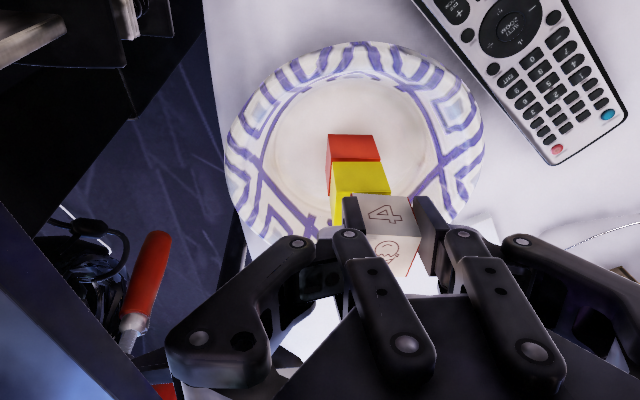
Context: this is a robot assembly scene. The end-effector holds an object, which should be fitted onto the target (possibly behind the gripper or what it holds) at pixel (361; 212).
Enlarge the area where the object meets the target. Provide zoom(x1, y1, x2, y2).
zoom(330, 170, 460, 300)
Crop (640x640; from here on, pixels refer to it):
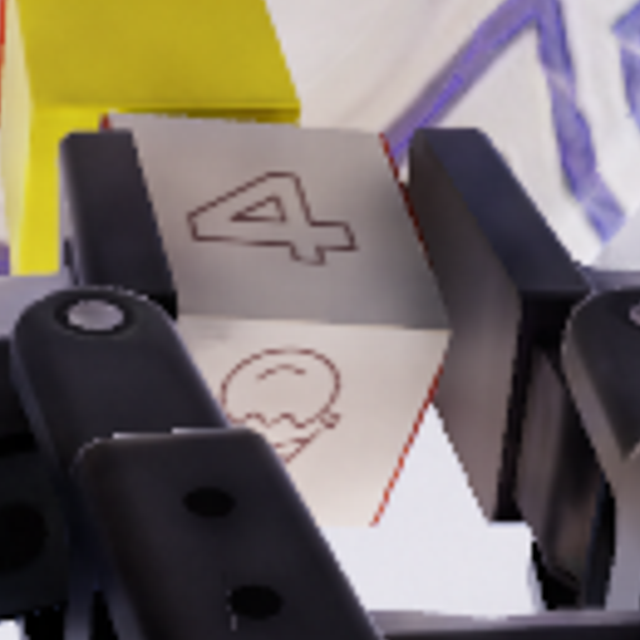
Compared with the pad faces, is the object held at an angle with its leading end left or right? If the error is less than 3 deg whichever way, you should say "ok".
ok
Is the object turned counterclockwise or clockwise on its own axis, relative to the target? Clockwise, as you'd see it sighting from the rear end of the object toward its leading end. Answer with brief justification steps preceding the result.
Across its leading end, its midline runs from [76, 214] to [348, 231]
Matched to the target, that would run from [74, 224] to [350, 221]
So it's rolled about 5° clockwise
=> Clockwise
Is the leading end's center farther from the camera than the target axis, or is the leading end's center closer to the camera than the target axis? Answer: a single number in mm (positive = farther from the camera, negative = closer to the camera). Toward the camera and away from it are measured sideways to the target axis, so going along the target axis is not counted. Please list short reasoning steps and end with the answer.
Leading end at [213, 222], target at [154, 211]
Gap along the axis ≈ 7.6 mm
Pushed straight on, it lands at [201, 176]
Its miss has a component of 23.7 px closer to the camera
Scale that way ≈ 6.75 px/mm
Offset = 23.7 / 6.75 = 3.5 mm
=> -3.5
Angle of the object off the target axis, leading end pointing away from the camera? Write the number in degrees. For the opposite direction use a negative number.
1
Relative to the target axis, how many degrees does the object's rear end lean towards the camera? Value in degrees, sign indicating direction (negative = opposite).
1
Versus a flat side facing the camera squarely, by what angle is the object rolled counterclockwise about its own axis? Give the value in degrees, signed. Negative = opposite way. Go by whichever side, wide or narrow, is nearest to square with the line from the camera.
-23
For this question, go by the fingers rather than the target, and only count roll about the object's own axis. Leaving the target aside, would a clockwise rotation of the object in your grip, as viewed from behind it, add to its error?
Yes
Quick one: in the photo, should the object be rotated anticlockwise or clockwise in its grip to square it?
It should be rotated anticlockwise in its grip.
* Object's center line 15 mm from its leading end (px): [237, 322]
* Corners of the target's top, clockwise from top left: [31, 109], [305, 106], [266, 303], [17, 307]
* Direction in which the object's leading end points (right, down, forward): [-0.04, -0.63, 0.78]
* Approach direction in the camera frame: [-0.05, -0.63, 0.77]
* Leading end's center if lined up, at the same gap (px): [165, 258]
